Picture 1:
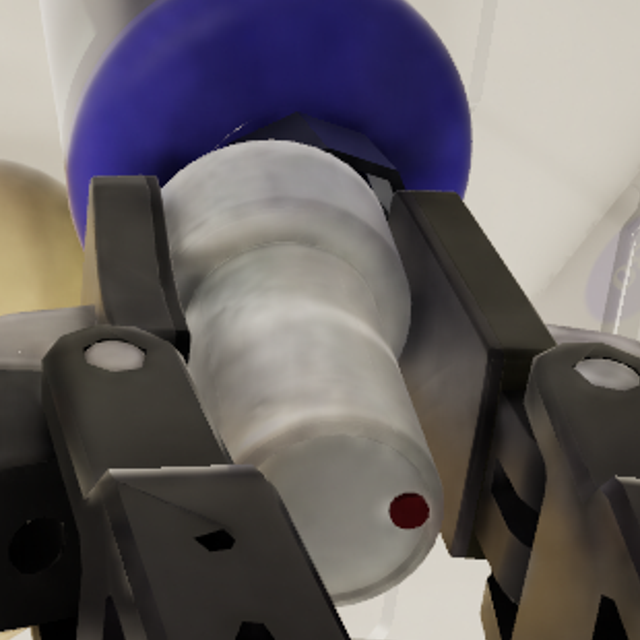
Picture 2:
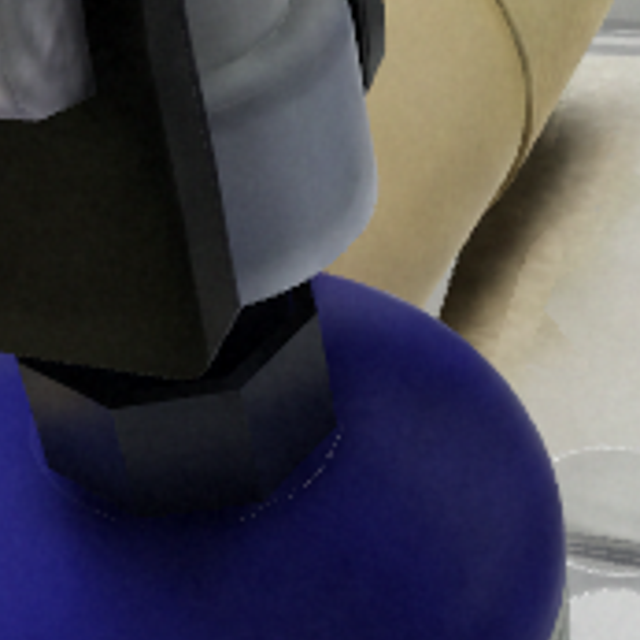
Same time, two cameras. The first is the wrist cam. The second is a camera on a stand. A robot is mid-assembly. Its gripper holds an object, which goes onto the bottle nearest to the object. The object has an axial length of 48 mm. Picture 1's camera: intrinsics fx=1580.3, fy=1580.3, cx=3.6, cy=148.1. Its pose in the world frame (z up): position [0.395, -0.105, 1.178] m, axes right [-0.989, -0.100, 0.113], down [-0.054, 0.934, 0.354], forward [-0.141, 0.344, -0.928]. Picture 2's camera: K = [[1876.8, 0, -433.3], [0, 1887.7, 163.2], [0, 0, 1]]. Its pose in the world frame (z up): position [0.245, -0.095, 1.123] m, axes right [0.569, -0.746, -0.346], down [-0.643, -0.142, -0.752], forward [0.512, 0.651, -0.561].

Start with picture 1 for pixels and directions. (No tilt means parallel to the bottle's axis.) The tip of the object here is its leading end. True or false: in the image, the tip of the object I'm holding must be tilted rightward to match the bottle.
False
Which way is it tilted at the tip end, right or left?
right
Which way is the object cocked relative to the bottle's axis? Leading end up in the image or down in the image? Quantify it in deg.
up, 1.8°
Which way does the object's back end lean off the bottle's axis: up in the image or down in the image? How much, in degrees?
down, 1.8°
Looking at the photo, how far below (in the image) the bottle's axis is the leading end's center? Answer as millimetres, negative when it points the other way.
0.2
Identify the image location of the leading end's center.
(260, 256)
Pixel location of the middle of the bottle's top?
(323, 243)
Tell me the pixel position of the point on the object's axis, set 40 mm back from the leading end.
(333, 464)
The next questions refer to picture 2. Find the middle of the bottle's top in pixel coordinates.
(156, 296)
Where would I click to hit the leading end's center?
(180, 205)
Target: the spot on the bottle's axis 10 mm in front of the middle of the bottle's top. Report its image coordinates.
(132, 195)
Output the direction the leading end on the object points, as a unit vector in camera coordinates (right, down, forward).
[0.32, 0.82, 0.48]
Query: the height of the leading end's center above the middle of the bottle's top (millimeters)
2.1 mm
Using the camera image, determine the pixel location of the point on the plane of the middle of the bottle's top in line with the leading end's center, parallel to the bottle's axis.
(184, 225)
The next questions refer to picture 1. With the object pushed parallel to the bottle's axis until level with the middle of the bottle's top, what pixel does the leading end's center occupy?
(255, 248)
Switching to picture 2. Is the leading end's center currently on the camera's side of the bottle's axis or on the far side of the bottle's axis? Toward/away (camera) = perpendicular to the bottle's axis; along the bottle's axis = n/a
far side
